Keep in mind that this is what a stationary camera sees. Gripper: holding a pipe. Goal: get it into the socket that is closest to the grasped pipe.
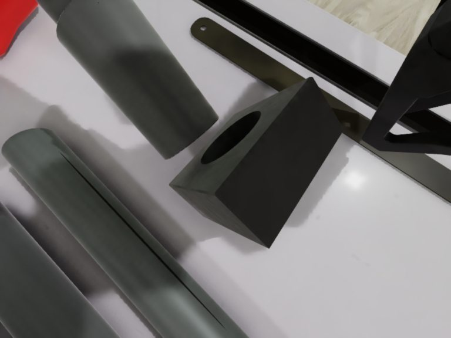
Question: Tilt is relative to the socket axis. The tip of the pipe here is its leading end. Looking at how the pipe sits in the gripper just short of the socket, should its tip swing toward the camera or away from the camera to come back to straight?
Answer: Its tip should swing 2.3° away from the camera.

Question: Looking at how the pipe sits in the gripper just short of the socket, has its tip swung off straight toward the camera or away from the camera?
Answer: Its tip has swung 2.3° toward the camera.

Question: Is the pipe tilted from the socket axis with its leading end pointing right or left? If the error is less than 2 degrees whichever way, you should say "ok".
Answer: left

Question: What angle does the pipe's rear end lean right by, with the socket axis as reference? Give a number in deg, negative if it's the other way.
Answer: +4.0

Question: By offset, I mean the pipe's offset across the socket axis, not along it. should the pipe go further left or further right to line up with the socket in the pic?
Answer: further right

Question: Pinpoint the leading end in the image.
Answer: [192, 138]

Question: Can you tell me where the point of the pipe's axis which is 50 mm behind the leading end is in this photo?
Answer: [91, 14]

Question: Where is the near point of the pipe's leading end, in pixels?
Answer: [192, 142]

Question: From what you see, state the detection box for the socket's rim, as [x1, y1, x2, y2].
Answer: [200, 110, 260, 164]

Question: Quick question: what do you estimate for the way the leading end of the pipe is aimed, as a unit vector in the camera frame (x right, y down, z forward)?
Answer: [0.60, 0.75, 0.29]

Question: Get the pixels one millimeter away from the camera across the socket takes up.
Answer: 0.6

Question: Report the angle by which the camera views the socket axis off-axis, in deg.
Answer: 76.7 degrees

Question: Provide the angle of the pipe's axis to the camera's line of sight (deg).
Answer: 85.1 degrees

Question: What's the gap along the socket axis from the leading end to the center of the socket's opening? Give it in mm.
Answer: 9 mm

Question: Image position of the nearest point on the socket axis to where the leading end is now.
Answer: [213, 118]

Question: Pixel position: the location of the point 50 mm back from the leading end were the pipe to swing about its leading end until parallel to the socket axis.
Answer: [80, 18]

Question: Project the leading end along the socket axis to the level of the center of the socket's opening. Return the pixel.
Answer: [208, 155]

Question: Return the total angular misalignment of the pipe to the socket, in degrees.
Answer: 4.7 degrees
